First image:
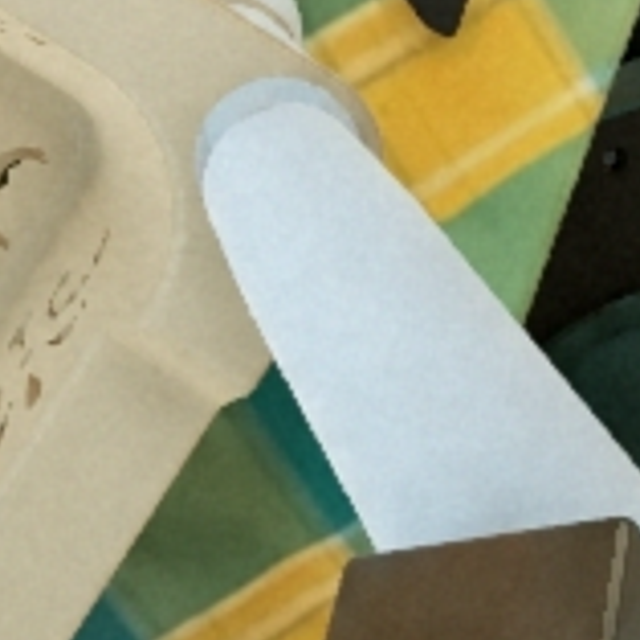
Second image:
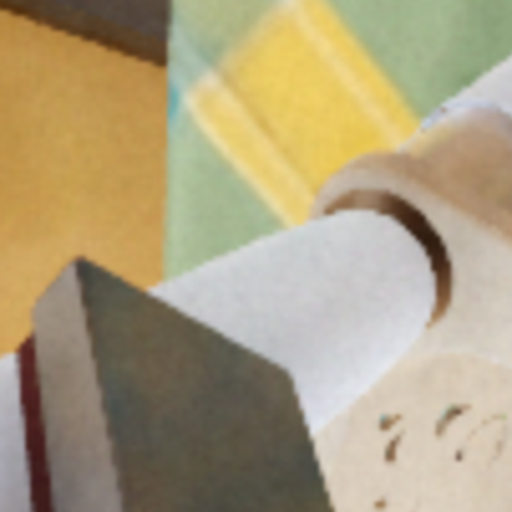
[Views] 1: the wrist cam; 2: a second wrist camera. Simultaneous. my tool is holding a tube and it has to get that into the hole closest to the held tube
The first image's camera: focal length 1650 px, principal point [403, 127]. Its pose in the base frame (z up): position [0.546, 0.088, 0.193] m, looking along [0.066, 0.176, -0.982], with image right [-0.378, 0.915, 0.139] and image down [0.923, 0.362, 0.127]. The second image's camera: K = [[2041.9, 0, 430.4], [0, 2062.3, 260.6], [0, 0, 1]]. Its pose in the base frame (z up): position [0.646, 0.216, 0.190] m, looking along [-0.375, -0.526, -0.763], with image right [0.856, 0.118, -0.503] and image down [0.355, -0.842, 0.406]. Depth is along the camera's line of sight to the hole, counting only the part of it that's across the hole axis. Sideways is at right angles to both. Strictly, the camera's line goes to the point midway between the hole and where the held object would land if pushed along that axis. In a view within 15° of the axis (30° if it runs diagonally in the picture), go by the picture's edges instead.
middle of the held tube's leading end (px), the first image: [280, 176]
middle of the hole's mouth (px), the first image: [279, 161]
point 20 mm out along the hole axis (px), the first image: [294, 196]
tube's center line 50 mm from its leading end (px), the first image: [488, 488]
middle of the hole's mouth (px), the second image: [383, 262]
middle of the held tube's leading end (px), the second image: [362, 285]
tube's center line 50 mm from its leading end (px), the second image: [159, 410]
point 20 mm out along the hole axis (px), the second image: [273, 349]
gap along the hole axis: 5.1 mm
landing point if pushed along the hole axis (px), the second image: [389, 264]
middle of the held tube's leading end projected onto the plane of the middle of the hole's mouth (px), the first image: [276, 167]
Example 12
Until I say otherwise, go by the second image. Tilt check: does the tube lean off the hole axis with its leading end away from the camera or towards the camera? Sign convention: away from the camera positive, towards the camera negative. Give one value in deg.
21
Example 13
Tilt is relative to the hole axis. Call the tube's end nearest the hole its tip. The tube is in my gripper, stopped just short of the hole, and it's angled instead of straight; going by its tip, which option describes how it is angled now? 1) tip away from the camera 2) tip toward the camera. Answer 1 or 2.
1
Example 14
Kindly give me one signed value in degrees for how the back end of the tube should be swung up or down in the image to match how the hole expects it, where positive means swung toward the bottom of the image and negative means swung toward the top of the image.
+2°
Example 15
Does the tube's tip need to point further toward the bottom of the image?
No
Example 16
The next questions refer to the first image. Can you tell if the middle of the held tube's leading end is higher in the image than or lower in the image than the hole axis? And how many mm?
lower, 0.6 mm
